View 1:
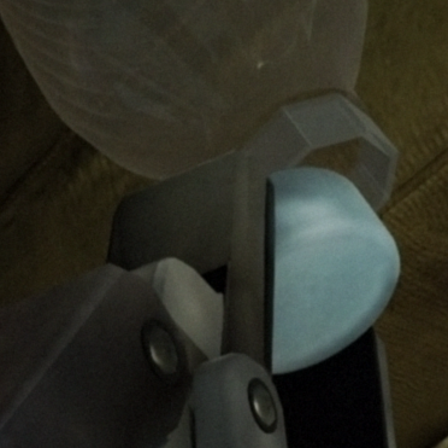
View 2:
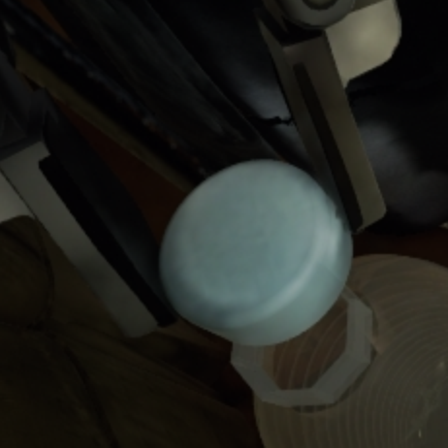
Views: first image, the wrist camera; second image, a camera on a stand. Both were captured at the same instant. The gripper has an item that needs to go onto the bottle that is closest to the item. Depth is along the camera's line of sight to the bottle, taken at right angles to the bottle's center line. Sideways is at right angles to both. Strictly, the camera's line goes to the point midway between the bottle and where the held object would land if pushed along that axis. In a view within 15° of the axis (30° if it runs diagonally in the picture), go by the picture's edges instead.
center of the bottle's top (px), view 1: [329, 195]
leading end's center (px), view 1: [272, 246]
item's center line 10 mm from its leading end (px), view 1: [301, 293]
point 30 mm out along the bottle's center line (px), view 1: [431, 335]
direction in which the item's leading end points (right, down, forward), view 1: [-0.41, -0.69, 0.60]
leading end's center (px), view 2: [274, 262]
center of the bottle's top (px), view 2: [292, 329]
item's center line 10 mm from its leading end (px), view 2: [247, 242]
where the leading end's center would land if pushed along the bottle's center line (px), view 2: [284, 270]
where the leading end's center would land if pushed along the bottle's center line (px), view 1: [261, 228]
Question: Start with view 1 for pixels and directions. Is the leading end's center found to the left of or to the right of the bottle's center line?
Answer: left
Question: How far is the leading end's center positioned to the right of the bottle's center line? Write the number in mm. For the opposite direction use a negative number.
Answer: -11.4
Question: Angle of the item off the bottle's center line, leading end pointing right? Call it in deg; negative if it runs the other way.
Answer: 1
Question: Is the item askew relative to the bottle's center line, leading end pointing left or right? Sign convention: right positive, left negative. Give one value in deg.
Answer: 1
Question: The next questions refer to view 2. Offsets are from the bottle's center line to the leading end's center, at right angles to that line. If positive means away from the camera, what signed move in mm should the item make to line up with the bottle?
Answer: -8.7 mm
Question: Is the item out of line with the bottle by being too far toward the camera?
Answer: No
